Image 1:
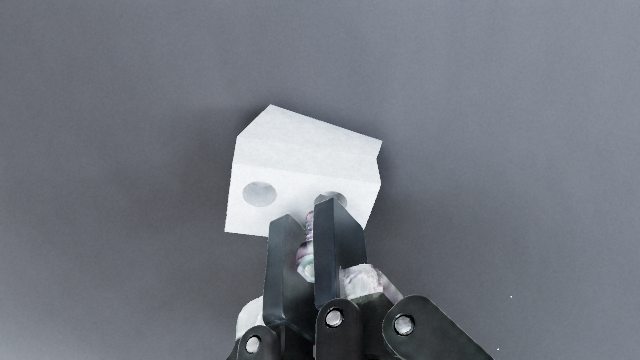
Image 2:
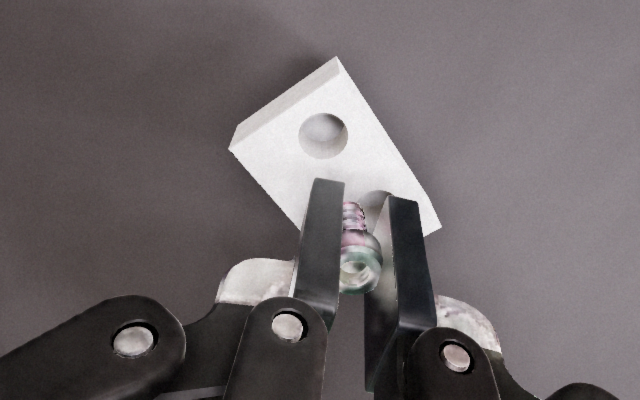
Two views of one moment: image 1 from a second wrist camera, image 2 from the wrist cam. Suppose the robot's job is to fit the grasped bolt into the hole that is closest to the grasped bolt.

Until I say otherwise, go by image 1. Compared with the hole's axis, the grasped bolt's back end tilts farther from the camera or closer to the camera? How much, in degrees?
0.9° closer

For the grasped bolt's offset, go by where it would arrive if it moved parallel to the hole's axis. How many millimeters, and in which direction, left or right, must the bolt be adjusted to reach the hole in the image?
5 mm, right

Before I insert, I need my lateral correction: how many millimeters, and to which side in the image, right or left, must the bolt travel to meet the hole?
5 mm, right

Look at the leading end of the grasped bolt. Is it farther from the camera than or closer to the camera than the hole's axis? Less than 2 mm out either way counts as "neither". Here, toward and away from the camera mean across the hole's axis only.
farther

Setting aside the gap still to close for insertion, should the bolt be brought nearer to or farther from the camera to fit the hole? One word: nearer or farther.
nearer
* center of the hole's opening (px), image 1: [330, 203]
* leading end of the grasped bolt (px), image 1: [317, 218]
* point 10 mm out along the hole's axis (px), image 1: [332, 224]
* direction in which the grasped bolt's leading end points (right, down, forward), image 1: [0.02, -0.63, 0.78]
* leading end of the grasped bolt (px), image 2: [348, 215]
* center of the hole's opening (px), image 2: [377, 209]
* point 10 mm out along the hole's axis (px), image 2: [382, 232]
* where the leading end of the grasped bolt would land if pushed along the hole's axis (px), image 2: [348, 212]
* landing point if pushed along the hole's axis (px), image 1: [317, 216]

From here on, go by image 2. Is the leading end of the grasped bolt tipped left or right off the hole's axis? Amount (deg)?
0.9° right

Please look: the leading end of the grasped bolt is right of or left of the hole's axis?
left

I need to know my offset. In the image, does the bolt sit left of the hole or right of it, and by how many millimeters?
Left of it, 7 mm
